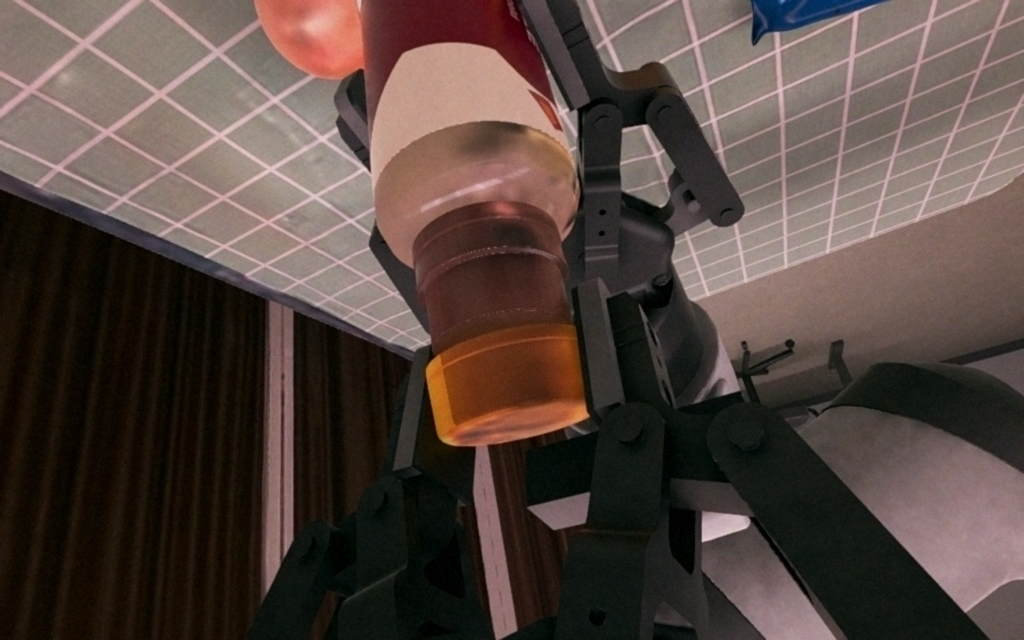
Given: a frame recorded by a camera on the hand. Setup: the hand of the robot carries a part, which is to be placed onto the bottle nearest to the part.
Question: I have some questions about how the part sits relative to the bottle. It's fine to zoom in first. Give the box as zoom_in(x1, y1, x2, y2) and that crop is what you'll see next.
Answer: zoom_in(400, 280, 650, 530)
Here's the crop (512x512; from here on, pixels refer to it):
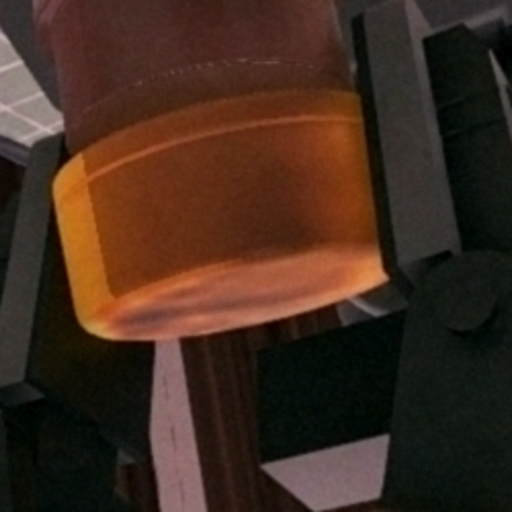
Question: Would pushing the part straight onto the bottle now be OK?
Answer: No. Tilt the part's back end 4 degrees toward the camera, pivoting on its leading end. Move the part 1 mm left. Then push it straight on.
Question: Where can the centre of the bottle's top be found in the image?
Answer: (213, 129)
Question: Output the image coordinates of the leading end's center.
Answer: (223, 158)
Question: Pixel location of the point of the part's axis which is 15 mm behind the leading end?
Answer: (251, 284)
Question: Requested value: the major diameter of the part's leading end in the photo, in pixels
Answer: 343 px
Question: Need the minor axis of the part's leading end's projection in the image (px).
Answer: 104 px
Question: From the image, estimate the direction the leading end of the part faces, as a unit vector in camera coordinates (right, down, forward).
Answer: [-0.21, -0.91, 0.36]
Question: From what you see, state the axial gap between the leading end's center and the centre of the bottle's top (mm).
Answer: 4 mm
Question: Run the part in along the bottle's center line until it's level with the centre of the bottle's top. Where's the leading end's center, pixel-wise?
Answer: (217, 128)
